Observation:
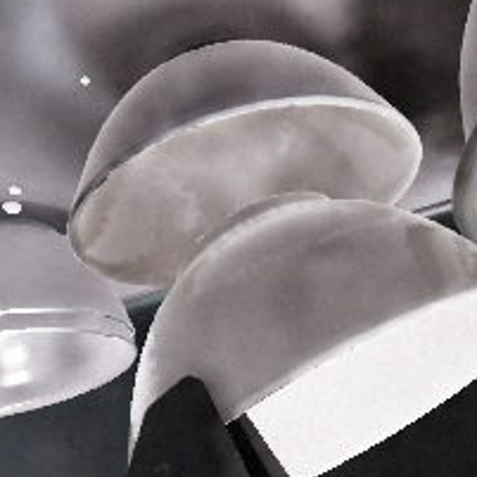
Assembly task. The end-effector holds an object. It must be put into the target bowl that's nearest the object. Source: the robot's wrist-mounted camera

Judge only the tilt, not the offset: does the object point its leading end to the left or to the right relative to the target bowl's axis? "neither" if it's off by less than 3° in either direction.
left
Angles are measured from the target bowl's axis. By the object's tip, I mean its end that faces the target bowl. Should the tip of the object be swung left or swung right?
It should be swung right.
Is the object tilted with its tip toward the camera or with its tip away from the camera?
It's tilted 5° with its tip away from the camera.
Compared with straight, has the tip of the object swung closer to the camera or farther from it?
farther
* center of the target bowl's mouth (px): [250, 213]
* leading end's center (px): [257, 247]
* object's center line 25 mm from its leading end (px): [295, 319]
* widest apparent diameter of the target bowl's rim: 350 px
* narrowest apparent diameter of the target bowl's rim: 155 px
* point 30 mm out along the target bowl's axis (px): [277, 304]
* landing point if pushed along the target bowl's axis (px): [248, 213]
